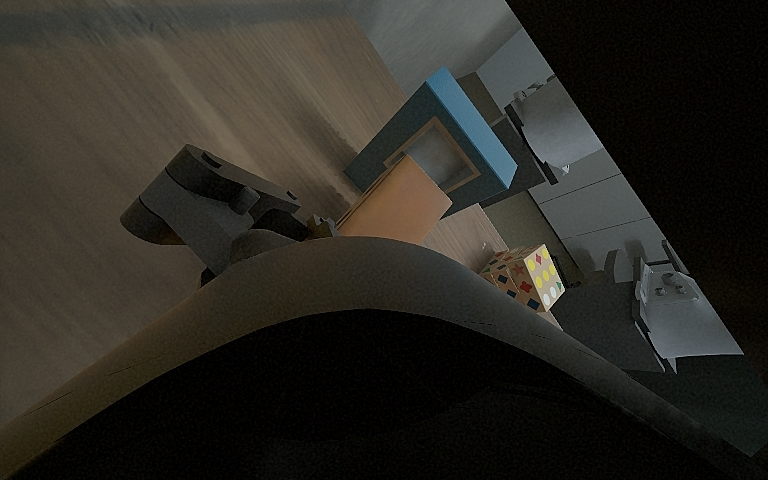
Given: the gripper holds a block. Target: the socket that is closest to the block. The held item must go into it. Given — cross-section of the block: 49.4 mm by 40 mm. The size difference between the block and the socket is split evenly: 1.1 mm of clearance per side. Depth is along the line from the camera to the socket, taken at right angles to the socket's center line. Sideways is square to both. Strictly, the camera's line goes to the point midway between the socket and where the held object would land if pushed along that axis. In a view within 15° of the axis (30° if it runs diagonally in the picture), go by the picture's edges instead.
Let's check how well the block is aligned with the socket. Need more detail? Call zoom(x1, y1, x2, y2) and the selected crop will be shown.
zoom(320, 80, 490, 250)
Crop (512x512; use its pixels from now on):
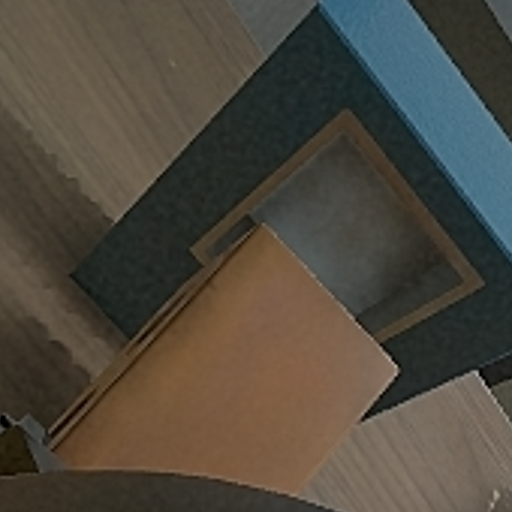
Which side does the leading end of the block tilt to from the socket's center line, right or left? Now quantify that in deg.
right, 3.2°
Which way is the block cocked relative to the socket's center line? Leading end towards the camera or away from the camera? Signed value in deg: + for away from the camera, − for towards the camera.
-23.5
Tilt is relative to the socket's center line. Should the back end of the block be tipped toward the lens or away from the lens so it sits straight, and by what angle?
Toward the lens, 23.5°
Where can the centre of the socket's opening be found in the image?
x=324, y=265
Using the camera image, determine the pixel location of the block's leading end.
x=283, y=319
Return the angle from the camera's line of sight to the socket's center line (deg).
37.8°
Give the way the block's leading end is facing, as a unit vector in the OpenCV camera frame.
[0.64, -0.74, 0.20]
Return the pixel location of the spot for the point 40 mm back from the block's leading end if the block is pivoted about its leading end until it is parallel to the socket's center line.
x=195, y=433
